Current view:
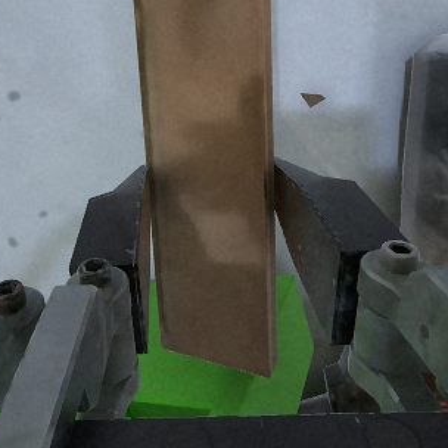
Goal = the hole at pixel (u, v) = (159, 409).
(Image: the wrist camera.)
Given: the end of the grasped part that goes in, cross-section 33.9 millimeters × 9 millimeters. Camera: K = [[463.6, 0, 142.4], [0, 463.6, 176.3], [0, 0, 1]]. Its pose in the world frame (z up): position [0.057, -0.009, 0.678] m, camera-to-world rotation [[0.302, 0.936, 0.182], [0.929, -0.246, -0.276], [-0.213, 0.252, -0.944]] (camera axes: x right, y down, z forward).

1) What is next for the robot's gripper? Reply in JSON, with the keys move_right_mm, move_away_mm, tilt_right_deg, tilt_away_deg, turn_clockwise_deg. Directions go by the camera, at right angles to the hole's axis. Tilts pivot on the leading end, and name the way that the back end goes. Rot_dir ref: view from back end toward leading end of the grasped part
{"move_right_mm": -22.1, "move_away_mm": 7.3, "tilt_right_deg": -13, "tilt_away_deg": 3, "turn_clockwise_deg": 0}
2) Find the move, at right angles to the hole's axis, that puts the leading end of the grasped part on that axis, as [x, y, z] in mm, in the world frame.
[0.0, -23.3, 0.4]
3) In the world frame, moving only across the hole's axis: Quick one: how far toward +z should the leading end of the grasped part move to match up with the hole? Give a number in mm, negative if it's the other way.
+0.4
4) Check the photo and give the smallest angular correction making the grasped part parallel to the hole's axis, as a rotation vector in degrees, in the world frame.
[0, 2, 13]
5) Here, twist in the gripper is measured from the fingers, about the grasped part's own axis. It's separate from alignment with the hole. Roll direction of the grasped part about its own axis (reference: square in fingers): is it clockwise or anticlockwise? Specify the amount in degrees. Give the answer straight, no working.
26 degrees clockwise
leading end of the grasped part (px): [217, 356]
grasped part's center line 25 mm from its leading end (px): [213, 279]
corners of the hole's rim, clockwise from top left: [123, 393], [214, 403], [202, 427], [107, 414]
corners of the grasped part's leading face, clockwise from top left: [173, 337], [278, 361], [270, 380], [160, 352]
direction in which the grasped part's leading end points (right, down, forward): [0.08, 0.97, 0.21]
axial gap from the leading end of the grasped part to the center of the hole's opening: 15.2 mm
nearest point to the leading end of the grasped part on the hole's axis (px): [144, 368]
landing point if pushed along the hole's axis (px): [231, 399]
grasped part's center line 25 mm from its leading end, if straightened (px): [194, 282]
